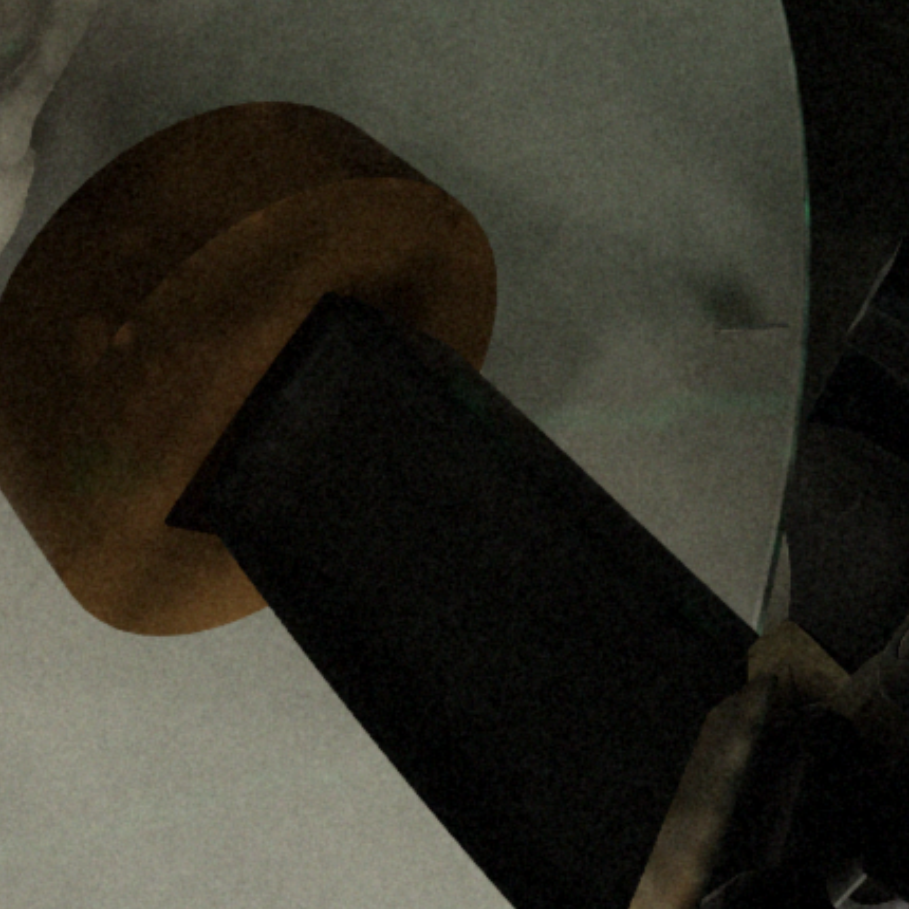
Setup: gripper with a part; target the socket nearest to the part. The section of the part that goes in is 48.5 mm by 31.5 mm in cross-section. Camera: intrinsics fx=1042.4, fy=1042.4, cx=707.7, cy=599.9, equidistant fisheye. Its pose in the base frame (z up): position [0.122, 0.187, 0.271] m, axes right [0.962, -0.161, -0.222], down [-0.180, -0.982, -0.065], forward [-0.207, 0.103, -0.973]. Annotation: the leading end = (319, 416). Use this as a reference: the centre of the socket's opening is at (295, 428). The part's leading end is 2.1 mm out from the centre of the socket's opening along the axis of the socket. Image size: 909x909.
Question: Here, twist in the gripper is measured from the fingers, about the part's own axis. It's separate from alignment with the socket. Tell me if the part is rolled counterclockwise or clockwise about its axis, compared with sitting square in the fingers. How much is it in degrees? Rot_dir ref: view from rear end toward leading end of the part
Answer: 6° clockwise

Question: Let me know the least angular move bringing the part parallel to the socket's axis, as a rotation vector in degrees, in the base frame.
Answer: [5, 4, 2]

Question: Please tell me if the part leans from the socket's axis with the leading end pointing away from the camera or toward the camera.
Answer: Away

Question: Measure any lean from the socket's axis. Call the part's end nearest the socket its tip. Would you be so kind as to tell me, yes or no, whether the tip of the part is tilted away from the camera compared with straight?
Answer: Yes

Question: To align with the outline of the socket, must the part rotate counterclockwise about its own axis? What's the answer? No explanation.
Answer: No

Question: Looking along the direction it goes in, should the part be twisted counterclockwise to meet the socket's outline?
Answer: No.

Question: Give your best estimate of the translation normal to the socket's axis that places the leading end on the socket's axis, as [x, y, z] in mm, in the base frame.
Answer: [-3.6, -2.9, 1.2]

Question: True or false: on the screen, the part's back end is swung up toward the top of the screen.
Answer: False

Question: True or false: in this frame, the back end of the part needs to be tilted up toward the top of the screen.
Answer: True
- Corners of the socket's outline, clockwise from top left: (328, 288), (421, 344), (271, 546), (161, 524)
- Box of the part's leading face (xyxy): [196, 291, 437, 522]
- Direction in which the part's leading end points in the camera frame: [-0.69, -0.65, 0.31]
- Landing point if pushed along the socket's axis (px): (312, 410)
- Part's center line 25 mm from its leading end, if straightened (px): (401, 497)
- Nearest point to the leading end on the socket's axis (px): (301, 435)
